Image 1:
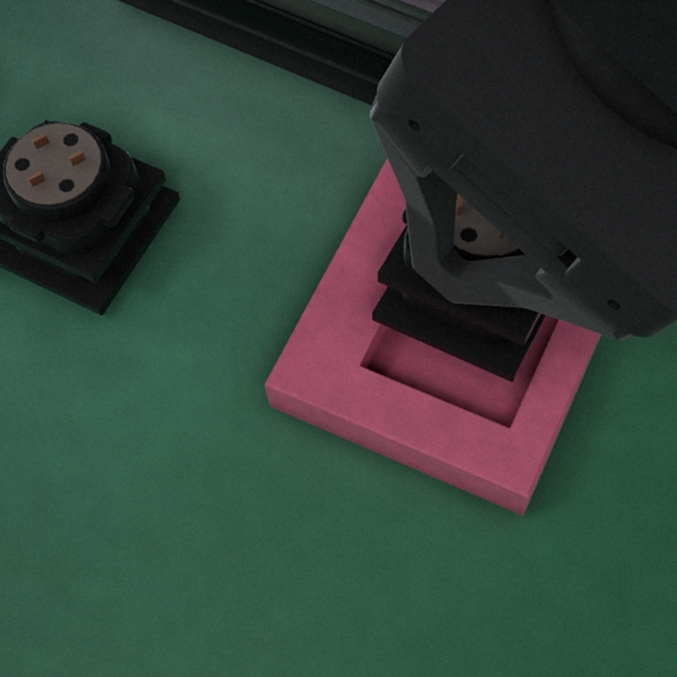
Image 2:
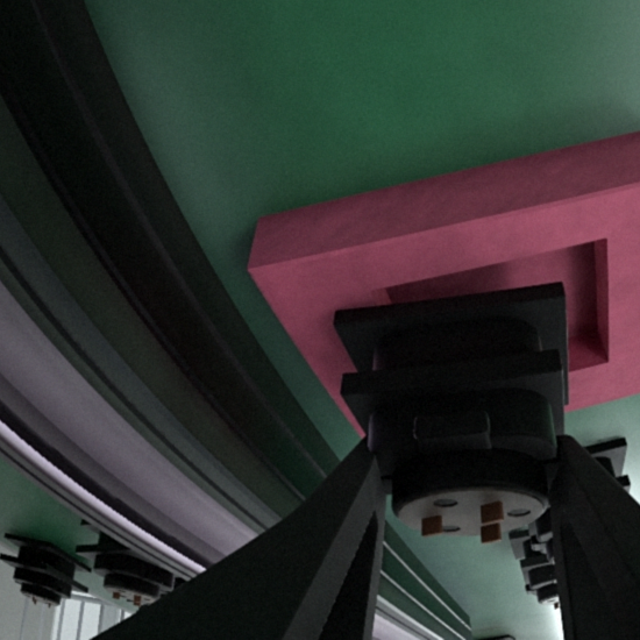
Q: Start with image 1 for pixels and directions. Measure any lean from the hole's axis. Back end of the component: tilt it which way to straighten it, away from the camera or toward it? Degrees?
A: Toward the camera, 4°

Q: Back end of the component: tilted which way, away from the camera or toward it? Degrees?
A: Away from the camera, 4°

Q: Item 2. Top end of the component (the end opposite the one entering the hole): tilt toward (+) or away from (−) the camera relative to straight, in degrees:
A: -4°

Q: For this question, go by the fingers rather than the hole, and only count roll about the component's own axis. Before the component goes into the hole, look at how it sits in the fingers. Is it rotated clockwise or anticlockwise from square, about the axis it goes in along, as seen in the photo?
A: It's rotated anticlockwise from square.

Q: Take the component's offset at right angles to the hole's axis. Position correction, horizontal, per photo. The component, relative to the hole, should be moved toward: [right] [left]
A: Left

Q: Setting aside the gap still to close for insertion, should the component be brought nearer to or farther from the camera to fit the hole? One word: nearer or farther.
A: nearer

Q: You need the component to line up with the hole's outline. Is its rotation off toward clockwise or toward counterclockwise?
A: It's off toward clockwise.
